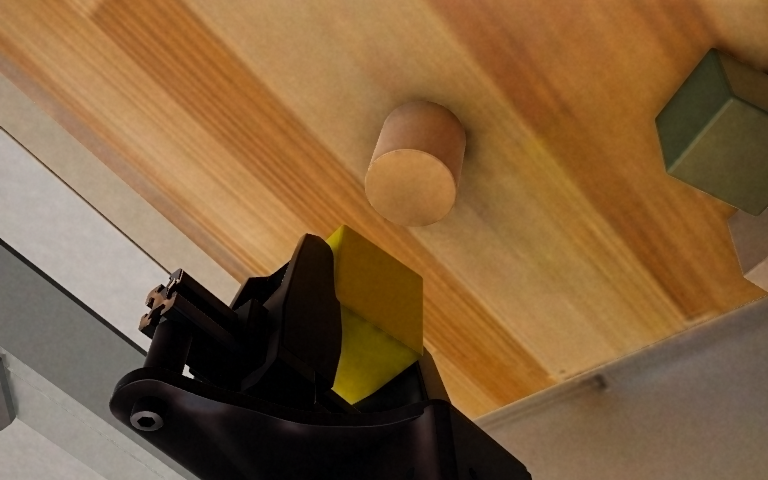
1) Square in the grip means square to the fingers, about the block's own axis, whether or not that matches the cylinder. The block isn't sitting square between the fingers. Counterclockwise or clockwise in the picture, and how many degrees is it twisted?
Counterclockwise, 10.2°

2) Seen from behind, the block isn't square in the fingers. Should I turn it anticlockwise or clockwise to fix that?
clockwise

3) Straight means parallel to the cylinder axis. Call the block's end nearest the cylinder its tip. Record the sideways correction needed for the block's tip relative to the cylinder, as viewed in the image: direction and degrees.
Right, 7.3°

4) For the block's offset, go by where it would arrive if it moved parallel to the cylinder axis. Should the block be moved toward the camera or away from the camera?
toward the camera

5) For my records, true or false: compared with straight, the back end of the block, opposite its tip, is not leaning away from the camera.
True

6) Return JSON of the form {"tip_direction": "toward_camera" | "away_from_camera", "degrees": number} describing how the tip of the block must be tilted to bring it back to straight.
{"tip_direction": "toward_camera", "degrees": 1.8}

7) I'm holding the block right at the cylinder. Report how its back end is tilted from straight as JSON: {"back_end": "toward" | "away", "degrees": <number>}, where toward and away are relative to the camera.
{"back_end": "toward", "degrees": 1.8}

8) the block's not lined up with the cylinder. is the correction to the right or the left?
to the right
